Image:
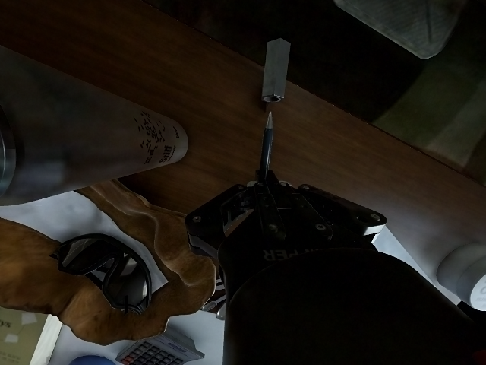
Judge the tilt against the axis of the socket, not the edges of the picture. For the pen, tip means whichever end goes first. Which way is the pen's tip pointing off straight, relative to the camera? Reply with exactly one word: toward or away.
toward

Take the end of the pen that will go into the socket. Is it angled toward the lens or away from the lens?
Toward the lens
